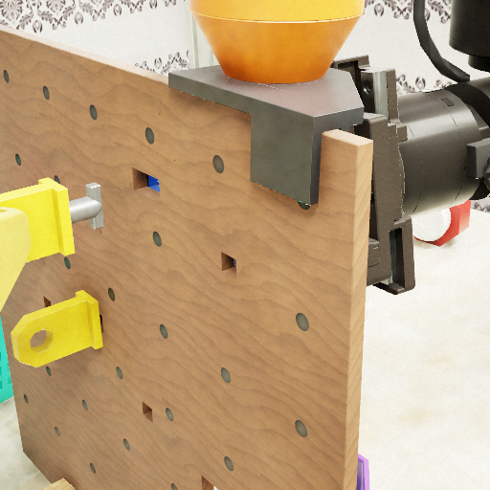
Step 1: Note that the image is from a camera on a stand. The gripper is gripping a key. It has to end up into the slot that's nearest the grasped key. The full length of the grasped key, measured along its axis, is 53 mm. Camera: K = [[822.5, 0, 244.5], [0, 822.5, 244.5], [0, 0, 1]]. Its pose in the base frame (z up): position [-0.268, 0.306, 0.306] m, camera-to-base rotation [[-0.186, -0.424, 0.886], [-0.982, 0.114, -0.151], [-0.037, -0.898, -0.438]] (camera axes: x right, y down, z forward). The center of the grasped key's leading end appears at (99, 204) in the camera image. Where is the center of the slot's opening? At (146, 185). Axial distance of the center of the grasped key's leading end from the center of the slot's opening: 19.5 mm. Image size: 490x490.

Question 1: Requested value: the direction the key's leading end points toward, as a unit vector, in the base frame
[0.46, -0.89, -0.03]
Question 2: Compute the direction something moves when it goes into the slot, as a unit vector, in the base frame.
[0.47, -0.88, -0.02]
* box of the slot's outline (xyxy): [132, 167, 160, 203]
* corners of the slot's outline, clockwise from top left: (132, 167), (158, 180), (160, 203), (134, 189)
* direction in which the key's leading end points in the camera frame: [0.79, -0.27, 0.55]
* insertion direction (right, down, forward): [0.78, -0.28, 0.56]
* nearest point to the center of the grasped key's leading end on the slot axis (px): (99, 198)
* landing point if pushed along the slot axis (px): (146, 191)
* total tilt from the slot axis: 1°
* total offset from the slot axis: 2.4 mm
